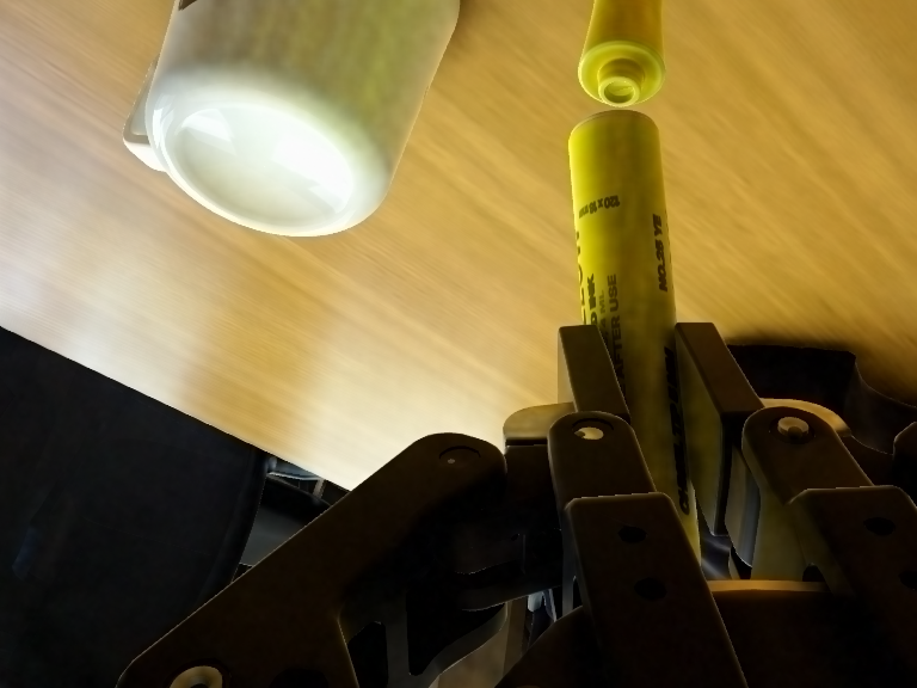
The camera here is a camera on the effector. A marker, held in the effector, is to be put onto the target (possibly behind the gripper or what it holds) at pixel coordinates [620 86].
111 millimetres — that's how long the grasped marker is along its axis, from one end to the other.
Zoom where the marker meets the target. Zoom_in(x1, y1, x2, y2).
zoom_in(470, 0, 780, 310)
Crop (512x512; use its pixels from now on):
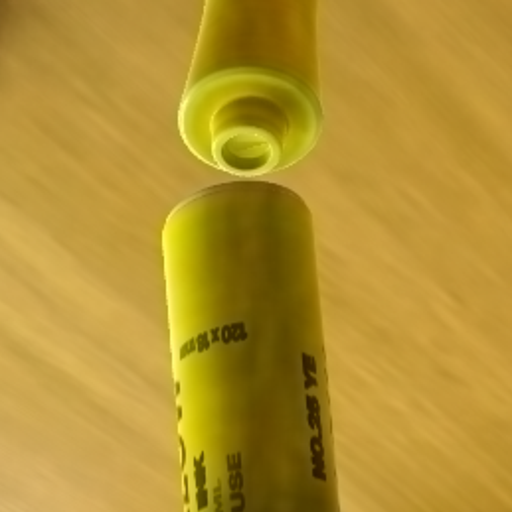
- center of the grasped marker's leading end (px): x=236, y=219
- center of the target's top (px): x=247, y=142
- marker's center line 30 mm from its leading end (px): x=255, y=441
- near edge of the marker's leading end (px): x=242, y=176
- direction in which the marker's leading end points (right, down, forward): [-0.02, -0.94, 0.35]
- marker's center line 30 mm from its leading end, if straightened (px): x=216, y=414
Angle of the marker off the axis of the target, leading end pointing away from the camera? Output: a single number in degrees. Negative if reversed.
-11.1
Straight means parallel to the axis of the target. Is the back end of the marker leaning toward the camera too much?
No
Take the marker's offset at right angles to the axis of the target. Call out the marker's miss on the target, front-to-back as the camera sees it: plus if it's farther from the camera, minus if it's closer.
-2 mm
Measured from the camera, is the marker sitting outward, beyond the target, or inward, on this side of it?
Inward
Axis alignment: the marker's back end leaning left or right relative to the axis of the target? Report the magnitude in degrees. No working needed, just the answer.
right, 9.1°
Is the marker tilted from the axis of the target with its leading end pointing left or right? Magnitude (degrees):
left, 9.1°
